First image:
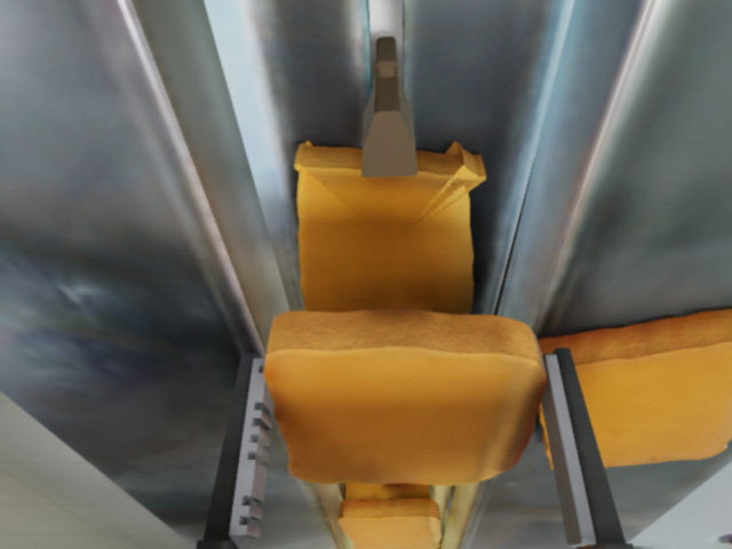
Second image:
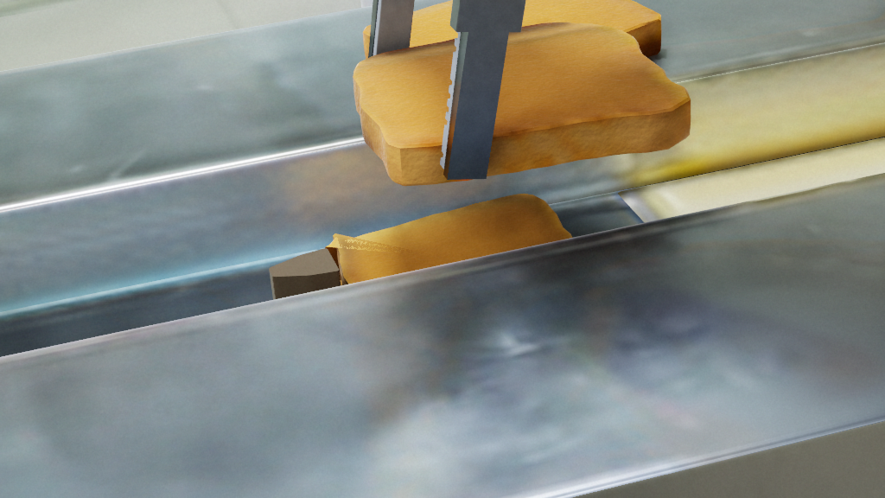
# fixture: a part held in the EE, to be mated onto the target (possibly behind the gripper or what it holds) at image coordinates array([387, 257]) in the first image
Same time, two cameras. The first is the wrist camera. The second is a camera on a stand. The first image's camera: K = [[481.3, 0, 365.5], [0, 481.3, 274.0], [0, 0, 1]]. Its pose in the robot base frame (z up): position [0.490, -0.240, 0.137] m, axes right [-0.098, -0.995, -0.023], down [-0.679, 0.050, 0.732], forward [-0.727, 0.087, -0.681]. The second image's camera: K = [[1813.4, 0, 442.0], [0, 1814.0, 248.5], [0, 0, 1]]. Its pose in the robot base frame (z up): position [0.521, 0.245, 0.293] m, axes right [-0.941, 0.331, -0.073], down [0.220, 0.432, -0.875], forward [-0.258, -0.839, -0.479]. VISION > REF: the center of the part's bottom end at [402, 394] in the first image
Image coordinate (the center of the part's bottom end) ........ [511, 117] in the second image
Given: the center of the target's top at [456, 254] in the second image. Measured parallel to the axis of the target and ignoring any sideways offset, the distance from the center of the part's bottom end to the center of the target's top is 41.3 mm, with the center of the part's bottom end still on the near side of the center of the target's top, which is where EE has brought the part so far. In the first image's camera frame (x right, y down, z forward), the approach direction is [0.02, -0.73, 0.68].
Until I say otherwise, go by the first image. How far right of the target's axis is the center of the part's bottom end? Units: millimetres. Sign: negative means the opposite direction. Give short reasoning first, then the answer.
Leading end at [402, 394], target at [387, 257]
Gap along the axis ≈ 41.3 mm
Pushed straight on, it lands at [399, 297]
Its miss has a component of 10.8 px right
Scale that way ≈ 2.71 px/mm
Offset = 10.8 / 2.71 = 4.0 mm
Answer: 4.0

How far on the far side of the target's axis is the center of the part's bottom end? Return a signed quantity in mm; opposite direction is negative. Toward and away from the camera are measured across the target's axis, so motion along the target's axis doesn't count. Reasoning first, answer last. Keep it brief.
The first image: leading end at [402, 394], target at [387, 257]
The second image: leading end at [511, 117], target at [456, 254]
Let g be the gap along the axis, d the offset away from the first image's camera, and s the offset to the right in the first image
s ≈ 4.0 mm
In the first image it looks 44.7 mm out along the axis: 0.71 g + 0.71 d - 0.01 s = 44.7
In the second image it looks 20.1 mm across the axis (right is positive): 0.96 d - 0.26 s = 20.1
Solving: g = 41.0 mm, d = 22.0 mm
Answer: 22.0

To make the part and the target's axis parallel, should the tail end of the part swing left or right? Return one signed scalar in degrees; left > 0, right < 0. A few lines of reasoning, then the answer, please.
Leading end at [402, 394]
10 mm back along its center line: [403, 423]
If it were straight, that would be at [403, 423]
The difference has a component of 0.1 px right
At about 3.2 px/mm, that's 0.1 / 3.2 = 0.0 mm
Its tail end leans asin(0.0 / 10) = 0° that way
Answer: 0

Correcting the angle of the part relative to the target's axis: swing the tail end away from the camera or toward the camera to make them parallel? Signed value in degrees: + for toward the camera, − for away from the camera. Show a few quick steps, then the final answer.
If it were straight, the part would be seen about 61° from end-on
It's seen about 62° from end-on
Its tail end leans 62 - 61 = 1° away from the camera, so its leading end points toward the camera
Answer: 1
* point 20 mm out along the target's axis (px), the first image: [388, 301]
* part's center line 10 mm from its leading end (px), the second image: [509, 88]
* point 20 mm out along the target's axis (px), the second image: [452, 198]
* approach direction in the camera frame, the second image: [0.07, 0.87, 0.48]
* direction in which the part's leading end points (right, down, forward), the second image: [0.06, 0.88, 0.47]
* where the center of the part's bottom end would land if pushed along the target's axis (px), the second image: [518, 235]

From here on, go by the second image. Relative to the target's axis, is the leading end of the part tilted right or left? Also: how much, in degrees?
left, 1°
